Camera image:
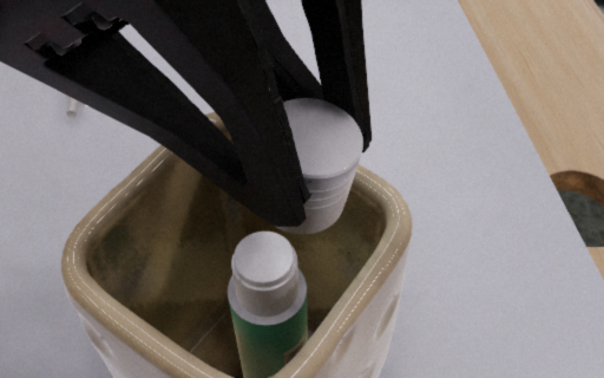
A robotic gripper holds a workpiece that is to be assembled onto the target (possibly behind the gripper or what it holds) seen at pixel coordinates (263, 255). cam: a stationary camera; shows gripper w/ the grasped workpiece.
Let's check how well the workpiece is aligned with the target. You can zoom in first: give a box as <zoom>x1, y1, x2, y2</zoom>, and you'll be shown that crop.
<zoom>150, 40, 410, 300</zoom>
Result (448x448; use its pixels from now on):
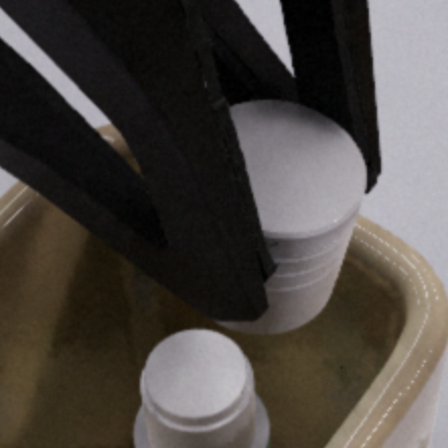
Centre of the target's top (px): x=196, y=371
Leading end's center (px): x=256, y=267
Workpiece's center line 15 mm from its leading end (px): x=269, y=208
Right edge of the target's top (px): x=249, y=368
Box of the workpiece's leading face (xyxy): [176, 205, 333, 335]
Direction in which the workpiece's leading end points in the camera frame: [-0.13, 0.59, 0.80]
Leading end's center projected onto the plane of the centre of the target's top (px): x=257, y=339
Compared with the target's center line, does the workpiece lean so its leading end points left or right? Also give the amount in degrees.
8 deg left
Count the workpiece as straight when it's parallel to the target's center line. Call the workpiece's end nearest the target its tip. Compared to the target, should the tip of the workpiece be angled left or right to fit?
Right.
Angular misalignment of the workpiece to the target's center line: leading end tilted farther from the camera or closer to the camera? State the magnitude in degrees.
2 deg farther
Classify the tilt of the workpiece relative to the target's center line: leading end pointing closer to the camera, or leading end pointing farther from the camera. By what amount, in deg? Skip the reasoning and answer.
2 deg farther
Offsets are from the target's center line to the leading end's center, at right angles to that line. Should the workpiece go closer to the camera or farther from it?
Closer
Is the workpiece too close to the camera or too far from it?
Too far
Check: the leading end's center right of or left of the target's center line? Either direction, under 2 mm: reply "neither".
Right
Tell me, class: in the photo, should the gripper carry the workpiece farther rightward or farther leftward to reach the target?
It should carry it farther leftward.
